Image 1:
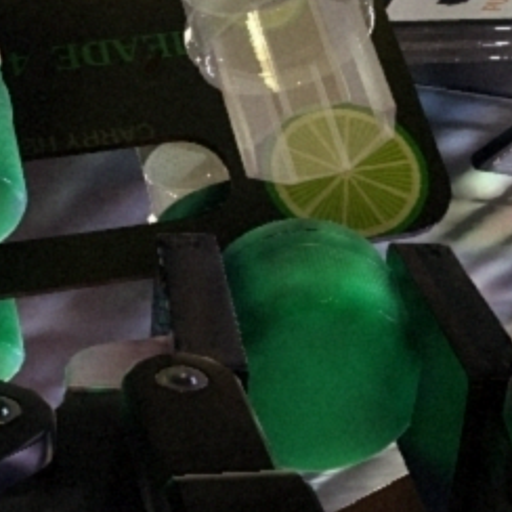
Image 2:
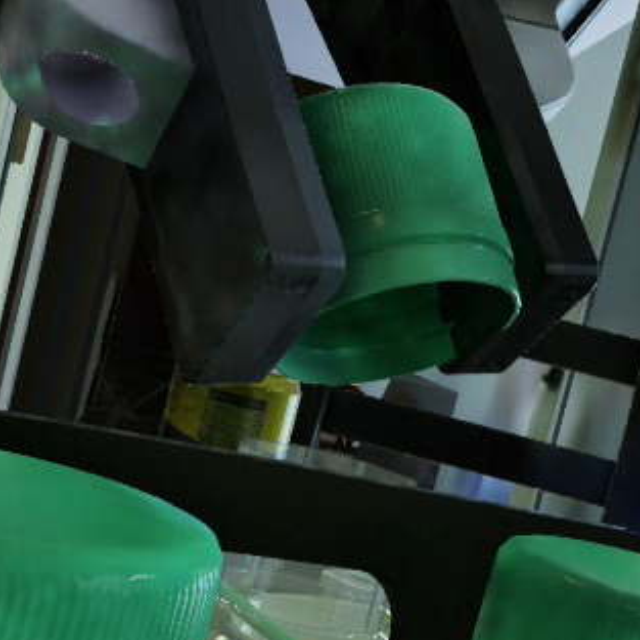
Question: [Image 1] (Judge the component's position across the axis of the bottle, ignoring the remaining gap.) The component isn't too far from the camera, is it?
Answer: Yes, it is.

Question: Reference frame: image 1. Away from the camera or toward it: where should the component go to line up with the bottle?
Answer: Toward it

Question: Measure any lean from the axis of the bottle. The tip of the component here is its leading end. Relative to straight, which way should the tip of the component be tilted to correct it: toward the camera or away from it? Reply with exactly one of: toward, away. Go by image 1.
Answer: toward

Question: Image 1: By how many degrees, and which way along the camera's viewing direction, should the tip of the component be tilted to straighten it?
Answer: 35° toward the camera

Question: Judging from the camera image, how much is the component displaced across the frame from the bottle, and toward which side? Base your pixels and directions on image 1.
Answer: 9 mm toward the left

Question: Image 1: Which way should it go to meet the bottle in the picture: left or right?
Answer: Right
